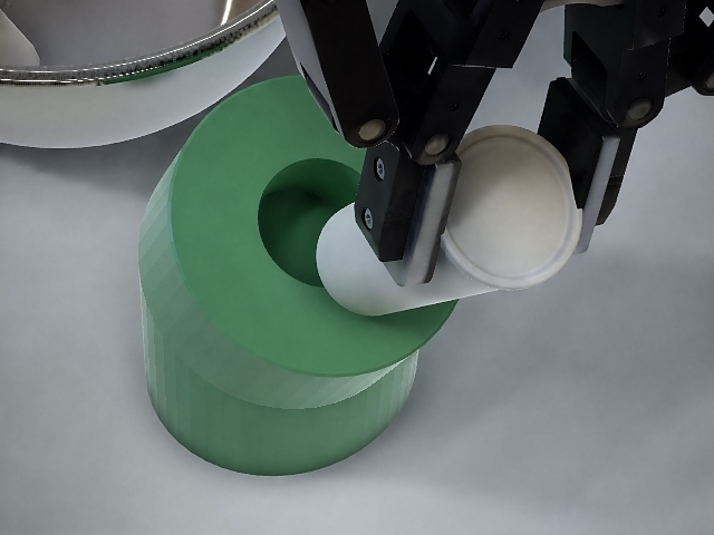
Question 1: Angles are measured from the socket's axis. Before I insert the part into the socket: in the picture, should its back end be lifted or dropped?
Lifted
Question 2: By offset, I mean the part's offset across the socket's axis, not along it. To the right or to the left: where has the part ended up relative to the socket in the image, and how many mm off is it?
To the right, 10.7 mm
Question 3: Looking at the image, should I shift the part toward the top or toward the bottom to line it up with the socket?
Shift it toward the top of the image.
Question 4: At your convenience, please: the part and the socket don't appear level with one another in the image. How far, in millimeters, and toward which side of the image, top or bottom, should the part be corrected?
Toward the top, 9.7 mm
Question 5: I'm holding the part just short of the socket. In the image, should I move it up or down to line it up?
up
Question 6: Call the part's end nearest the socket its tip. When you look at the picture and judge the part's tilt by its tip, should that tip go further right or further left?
The tip should go further right.
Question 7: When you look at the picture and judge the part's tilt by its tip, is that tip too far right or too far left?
The tip is too far left.
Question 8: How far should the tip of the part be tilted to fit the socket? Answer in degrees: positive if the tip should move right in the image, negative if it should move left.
+6°
